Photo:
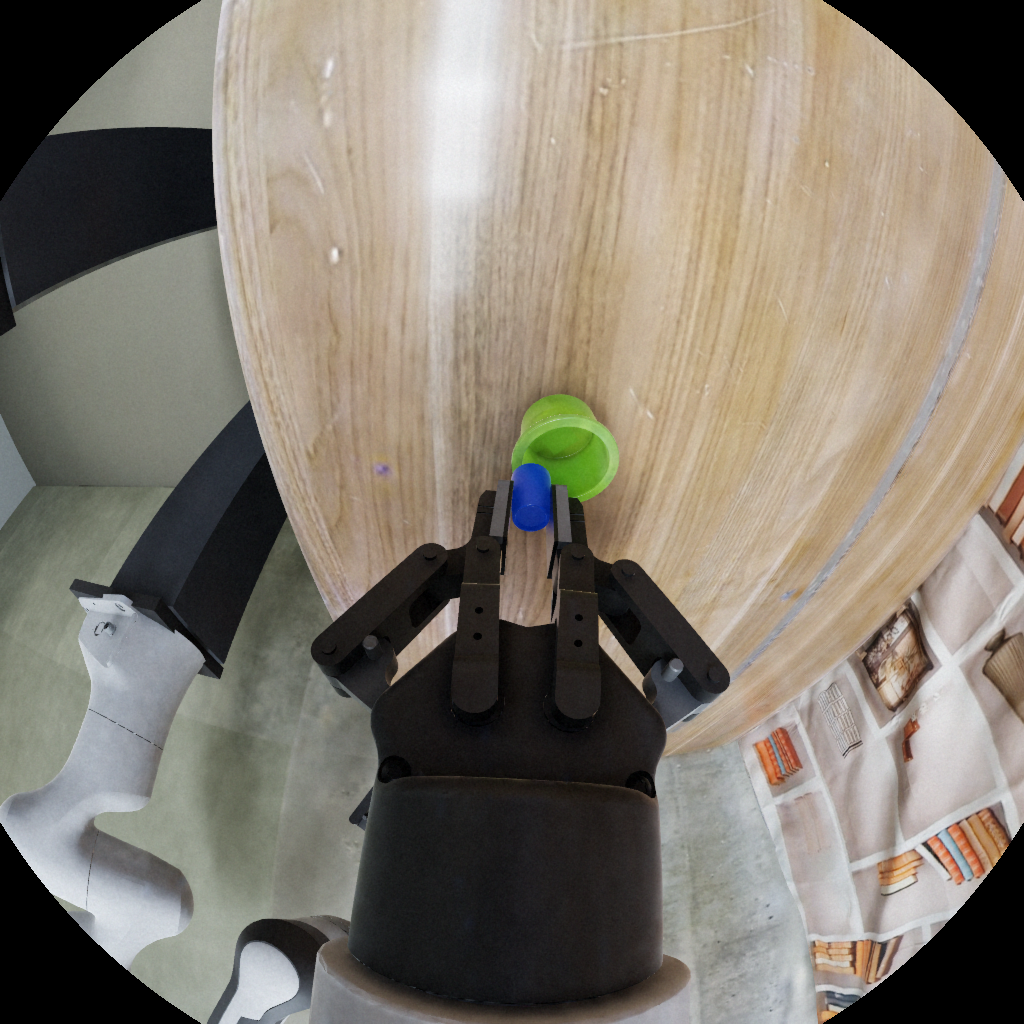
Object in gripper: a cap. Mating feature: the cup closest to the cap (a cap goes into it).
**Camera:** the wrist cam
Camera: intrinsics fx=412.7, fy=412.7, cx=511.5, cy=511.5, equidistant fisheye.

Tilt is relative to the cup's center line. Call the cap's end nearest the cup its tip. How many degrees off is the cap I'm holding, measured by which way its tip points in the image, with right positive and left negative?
3°
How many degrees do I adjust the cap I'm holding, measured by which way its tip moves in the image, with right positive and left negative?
-3°
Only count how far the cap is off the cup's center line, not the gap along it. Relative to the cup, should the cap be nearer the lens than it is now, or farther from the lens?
Nearer
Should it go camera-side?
Yes.
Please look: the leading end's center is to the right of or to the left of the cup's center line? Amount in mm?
left, 17.4 mm
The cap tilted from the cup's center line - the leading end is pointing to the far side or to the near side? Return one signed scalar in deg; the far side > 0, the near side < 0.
2
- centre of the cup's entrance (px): (566, 465)
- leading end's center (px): (531, 478)
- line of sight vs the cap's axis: 37°
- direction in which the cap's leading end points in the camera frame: [0.04, -0.66, 0.75]
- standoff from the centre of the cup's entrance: 3.4 mm
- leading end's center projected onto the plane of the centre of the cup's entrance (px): (530, 474)
